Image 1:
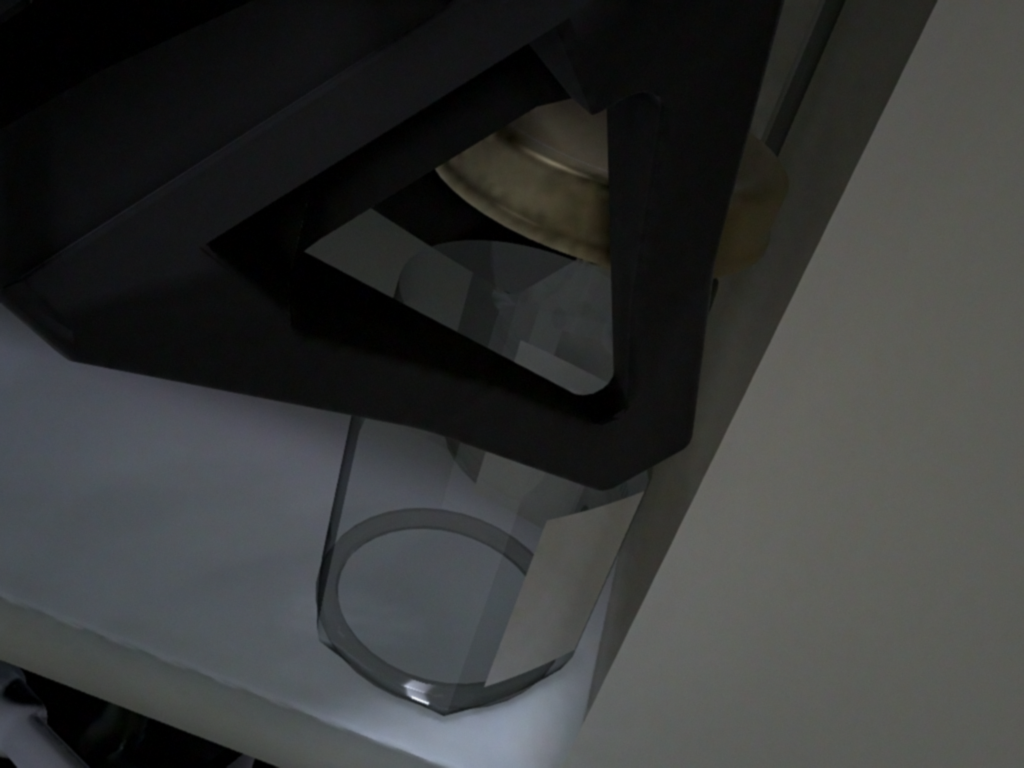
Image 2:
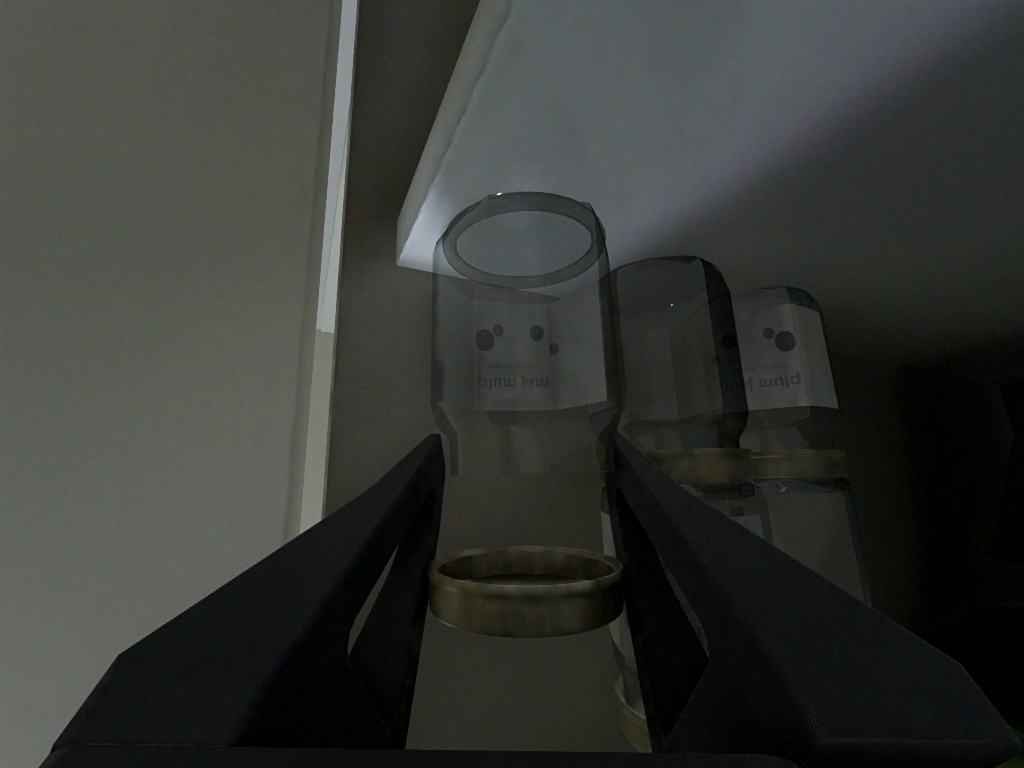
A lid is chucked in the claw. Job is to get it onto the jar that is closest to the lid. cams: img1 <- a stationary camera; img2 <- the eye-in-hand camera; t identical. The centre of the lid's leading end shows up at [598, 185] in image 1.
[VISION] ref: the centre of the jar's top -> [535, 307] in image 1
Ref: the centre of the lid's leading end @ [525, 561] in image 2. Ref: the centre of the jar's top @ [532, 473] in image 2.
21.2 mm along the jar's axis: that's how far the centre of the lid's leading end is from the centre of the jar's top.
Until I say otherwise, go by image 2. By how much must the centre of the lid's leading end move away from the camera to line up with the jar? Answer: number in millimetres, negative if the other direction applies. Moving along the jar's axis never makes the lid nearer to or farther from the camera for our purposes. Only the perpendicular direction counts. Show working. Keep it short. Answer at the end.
Image 2: leading end at [525, 561], jar at [532, 473]
Image 1: leading end at [598, 185], jar at [535, 307]
Let g be the gap along the axis, d the offset away from image 2's camera, and s the offset to the right in image 2
s ≈ -2.5 mm
In image 2 it looks 21.2 mm out along the axis: 1.0 g = 21.2
In image 1 it looks 3.1 mm across the axis (right is positive): 0.91 d - 0.42 s = 3.1
Solving: g = 21.2 mm, d = 2.3 mm
Final answer: -2.3

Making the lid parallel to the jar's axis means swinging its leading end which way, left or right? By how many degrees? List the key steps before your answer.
Leading end at [525, 561]
10 mm back along its center line: [525, 604]
If it were straight, that would be at [526, 604]
The difference has a component of 0.8 px left
At about 4.09 px/mm, that's 0.8 / 4.09 = 0.2 mm
Its rear end leans asin(0.2 / 10) = 1° that way, so its leading end points right
Final answer: 1° left
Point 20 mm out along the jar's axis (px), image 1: [574, 184]
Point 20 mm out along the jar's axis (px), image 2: [535, 557]
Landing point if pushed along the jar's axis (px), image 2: [522, 474]
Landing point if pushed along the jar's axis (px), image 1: [554, 317]

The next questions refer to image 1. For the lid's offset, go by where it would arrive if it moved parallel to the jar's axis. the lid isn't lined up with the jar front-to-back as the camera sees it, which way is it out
forward, toward the camera

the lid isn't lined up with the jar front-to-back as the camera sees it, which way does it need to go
back, away from the camera
